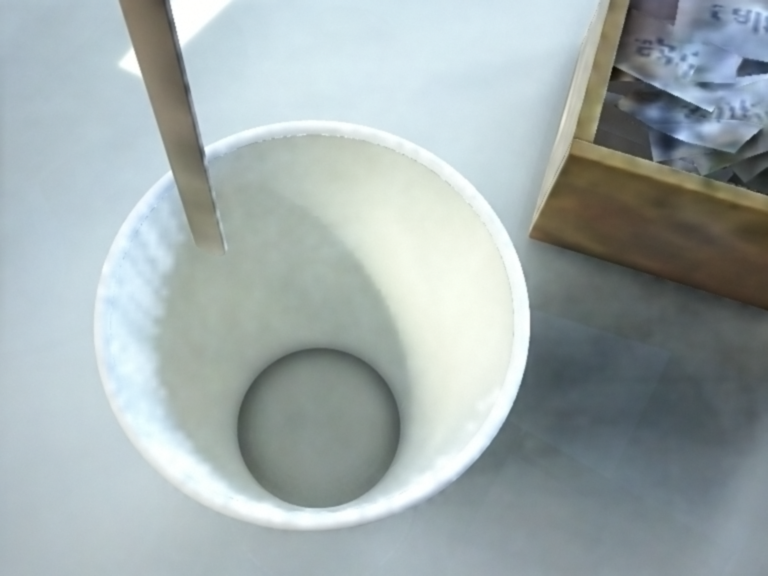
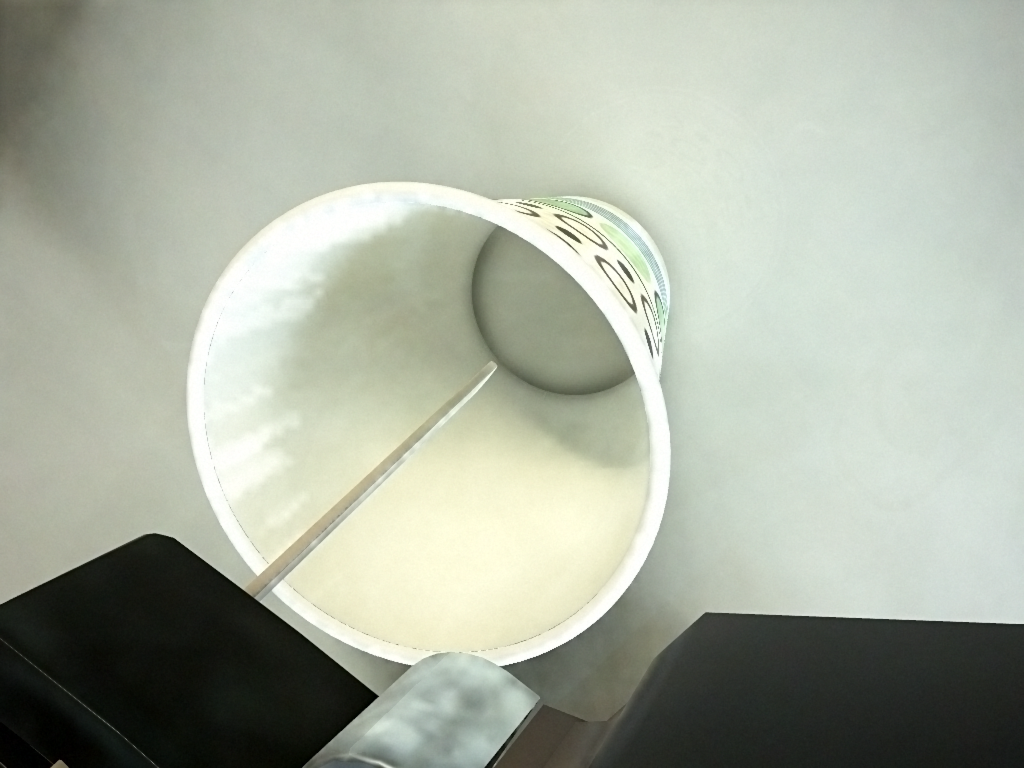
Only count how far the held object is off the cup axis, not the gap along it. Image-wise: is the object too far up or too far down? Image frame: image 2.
Too far up

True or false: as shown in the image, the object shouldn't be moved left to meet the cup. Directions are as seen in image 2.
False
